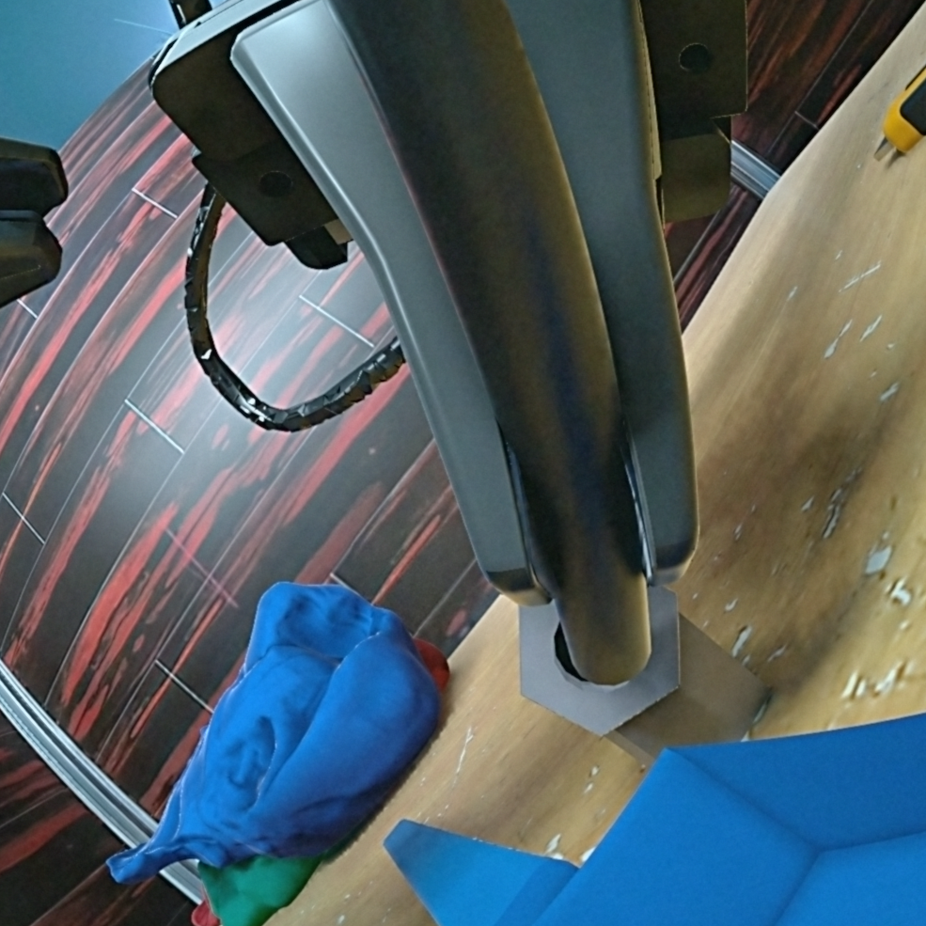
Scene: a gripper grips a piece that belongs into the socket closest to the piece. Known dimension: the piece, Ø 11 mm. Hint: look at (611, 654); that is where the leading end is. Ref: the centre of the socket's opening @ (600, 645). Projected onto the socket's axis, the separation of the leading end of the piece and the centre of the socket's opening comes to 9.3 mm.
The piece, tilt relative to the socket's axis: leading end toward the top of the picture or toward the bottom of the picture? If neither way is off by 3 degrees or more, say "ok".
down

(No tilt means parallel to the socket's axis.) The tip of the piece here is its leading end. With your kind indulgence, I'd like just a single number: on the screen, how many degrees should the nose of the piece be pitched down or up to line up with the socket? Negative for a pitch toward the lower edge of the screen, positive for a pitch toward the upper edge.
+36°

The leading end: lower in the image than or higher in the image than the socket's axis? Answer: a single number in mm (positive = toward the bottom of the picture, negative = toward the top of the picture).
0.7

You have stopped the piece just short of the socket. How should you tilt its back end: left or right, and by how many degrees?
Right, 9°
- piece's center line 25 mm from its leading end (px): (587, 529)
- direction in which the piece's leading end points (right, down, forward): [0.37, 0.71, 0.60]
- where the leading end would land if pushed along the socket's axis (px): (606, 649)
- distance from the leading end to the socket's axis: 1.2 mm
